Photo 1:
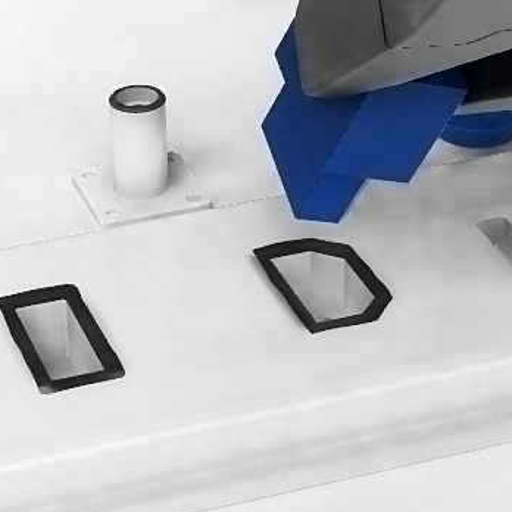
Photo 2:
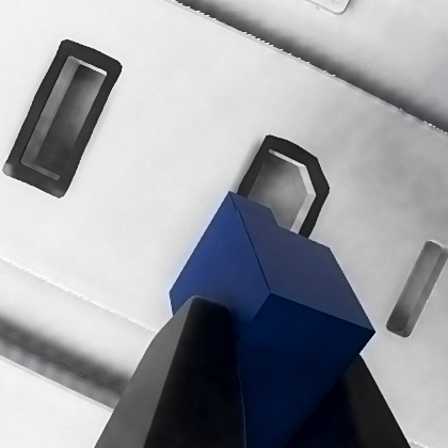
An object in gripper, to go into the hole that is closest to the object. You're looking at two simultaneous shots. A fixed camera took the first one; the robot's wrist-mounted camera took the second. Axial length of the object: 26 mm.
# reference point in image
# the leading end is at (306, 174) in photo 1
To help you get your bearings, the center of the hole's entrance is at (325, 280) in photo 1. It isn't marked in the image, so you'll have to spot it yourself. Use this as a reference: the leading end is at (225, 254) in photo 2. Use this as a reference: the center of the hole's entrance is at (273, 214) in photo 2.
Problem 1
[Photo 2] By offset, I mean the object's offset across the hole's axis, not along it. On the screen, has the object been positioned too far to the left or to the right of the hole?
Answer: It has been positioned too far to the left.

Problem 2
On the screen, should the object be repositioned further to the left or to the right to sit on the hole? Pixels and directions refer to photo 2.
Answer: It should be repositioned further to the right.

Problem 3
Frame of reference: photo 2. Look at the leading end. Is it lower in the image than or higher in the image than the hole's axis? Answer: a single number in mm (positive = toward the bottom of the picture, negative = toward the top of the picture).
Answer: +3.9

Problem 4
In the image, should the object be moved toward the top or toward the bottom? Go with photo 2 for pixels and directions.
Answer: Top

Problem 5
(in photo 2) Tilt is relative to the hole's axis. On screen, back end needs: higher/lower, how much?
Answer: Higher, 25°

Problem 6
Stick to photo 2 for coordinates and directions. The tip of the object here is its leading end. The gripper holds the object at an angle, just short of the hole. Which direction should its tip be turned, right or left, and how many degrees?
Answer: Right, 9 degrees
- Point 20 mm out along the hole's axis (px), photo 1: (327, 149)
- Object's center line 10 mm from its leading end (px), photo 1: (340, 117)
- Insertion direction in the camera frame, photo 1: [0.05, 0.85, 0.52]
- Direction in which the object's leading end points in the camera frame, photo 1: [-0.35, 0.66, 0.66]
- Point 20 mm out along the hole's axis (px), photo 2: (287, 223)
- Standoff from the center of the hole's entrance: 21.0 mm
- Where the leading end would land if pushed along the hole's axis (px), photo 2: (223, 238)
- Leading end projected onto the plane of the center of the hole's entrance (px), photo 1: (305, 315)

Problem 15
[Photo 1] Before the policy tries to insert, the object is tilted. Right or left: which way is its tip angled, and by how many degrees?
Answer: Left, 24 degrees

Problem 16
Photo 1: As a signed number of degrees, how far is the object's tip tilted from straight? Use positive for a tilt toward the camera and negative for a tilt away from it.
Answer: -11°

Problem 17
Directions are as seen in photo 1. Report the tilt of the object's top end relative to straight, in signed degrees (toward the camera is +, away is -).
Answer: +11°
